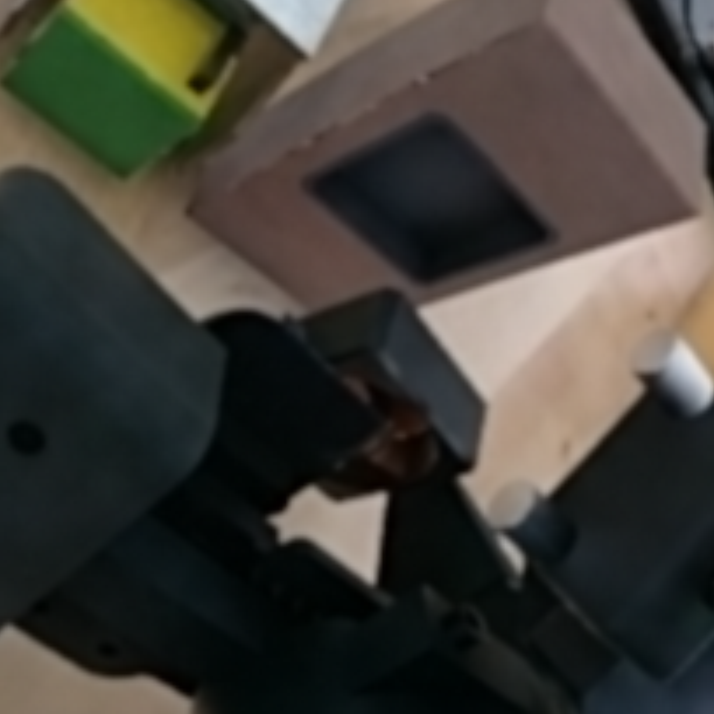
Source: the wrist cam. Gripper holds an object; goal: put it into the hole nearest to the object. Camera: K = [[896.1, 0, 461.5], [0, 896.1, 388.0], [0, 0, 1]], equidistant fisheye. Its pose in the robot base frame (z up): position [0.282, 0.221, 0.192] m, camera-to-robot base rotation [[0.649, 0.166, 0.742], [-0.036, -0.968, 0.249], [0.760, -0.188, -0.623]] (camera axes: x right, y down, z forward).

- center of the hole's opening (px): [428, 210]
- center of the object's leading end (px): [371, 370]
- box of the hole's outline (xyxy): [304, 116, 554, 285]
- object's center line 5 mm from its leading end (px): [366, 386]
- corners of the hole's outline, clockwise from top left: [304, 184], [438, 116], [554, 238], [420, 285]
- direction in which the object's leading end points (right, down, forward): [0.16, -0.73, 0.67]
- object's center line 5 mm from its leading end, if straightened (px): [365, 389]
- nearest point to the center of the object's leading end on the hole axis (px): [389, 340]
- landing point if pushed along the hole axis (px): [409, 244]
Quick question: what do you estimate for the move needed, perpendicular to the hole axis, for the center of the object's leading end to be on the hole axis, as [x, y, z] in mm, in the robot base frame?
[-7.0, 2.7, 13.0]
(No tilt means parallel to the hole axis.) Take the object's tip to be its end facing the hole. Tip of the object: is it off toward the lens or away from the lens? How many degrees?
Away from the lens, 12°
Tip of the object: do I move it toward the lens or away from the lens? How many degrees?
Toward the lens, 12°
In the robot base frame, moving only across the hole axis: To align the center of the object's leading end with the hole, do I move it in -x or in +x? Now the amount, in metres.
0.0070 m -x
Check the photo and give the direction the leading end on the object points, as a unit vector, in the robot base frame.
[0.47, 0.87, -0.16]
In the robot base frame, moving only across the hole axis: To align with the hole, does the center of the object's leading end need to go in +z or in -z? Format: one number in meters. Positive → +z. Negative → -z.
0.0130
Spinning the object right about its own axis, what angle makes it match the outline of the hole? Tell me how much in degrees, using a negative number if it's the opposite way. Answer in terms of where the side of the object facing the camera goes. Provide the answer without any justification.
-7
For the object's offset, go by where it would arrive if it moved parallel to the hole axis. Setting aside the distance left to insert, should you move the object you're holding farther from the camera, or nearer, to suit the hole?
Nearer
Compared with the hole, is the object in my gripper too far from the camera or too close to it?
It's too far from the camera.
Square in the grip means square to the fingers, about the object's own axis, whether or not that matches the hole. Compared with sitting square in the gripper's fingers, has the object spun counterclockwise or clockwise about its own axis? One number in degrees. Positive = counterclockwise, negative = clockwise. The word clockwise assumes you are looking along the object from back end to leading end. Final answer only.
-10
